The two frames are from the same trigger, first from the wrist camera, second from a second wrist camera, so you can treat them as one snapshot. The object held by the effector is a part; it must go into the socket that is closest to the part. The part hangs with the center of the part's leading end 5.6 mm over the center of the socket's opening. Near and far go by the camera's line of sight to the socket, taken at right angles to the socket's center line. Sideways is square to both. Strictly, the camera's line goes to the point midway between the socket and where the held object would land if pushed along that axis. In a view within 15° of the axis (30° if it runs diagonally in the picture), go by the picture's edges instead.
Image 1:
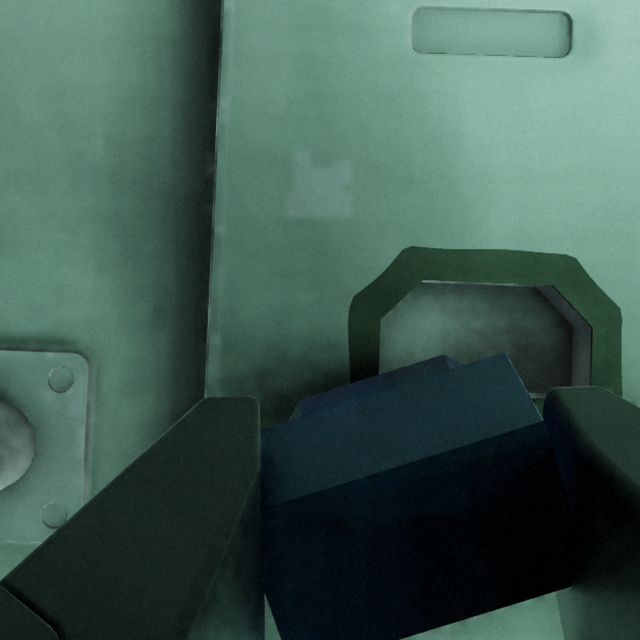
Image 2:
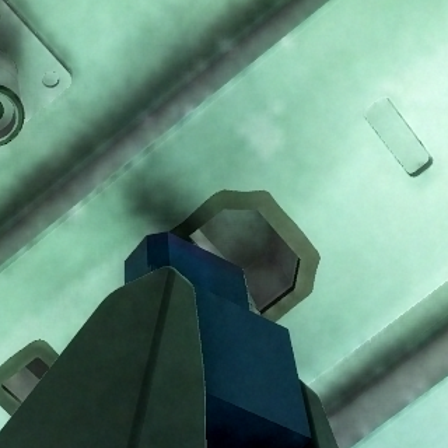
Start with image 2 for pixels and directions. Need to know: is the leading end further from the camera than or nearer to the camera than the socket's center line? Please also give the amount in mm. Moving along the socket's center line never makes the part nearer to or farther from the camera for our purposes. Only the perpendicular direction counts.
Nearer, 7.0 mm
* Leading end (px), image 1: [385, 419]
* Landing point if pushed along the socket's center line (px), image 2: [180, 247]
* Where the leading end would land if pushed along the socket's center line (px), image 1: [383, 414]
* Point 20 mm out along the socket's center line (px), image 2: [301, 339]

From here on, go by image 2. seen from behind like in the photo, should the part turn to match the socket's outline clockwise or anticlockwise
clockwise

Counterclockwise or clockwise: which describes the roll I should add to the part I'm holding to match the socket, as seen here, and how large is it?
Clockwise, 22.0°.
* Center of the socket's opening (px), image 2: [253, 256]
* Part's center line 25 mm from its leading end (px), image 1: [414, 538]

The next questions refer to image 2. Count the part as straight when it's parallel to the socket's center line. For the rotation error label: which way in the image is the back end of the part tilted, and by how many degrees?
Left, 13.2°

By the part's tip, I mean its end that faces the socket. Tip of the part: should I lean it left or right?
Left.

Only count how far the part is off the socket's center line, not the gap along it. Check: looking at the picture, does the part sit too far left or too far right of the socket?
Too far left
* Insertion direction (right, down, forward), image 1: [0.03, 0.06, 1.00]
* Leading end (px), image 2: [189, 268]
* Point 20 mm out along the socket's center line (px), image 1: [513, 343]

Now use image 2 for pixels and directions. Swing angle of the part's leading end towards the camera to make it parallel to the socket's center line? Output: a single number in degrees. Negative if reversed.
-6.8

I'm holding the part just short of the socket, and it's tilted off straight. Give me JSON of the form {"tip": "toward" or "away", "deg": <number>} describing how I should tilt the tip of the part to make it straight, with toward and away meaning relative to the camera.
{"tip": "away", "deg": 6.8}
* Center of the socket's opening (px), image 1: [488, 339]

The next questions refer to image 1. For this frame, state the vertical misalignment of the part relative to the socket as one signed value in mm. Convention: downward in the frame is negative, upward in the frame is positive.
-6.6 mm
